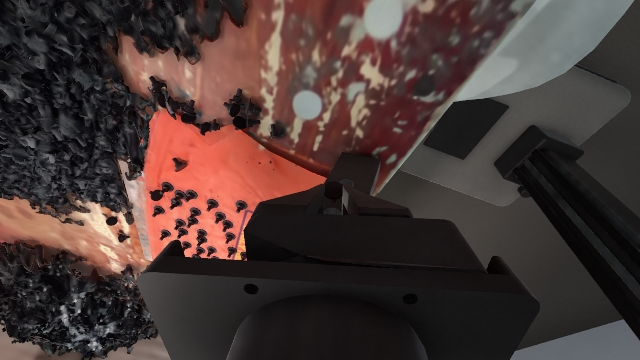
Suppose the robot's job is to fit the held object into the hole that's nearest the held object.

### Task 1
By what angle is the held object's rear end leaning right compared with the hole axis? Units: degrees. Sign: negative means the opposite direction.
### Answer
-0.2
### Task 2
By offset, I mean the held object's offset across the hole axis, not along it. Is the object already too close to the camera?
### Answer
Yes
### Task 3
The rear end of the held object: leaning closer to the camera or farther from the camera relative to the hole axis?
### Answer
Closer
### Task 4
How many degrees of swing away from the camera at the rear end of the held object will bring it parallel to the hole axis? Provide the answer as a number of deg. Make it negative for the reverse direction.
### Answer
12.2
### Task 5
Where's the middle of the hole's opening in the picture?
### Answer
(332, 213)
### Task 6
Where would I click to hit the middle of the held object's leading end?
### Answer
(333, 200)
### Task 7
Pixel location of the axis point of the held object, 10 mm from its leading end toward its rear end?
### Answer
(333, 192)
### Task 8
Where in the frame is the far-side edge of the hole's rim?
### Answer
(332, 208)
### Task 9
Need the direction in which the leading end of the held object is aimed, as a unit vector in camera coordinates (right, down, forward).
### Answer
[0.02, 0.64, 0.77]
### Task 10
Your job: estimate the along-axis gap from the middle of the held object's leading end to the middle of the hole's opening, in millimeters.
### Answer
15 mm
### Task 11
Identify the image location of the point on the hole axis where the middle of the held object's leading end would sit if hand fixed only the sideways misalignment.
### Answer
(333, 198)
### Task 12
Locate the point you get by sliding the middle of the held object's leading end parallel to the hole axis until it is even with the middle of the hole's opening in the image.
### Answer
(332, 216)
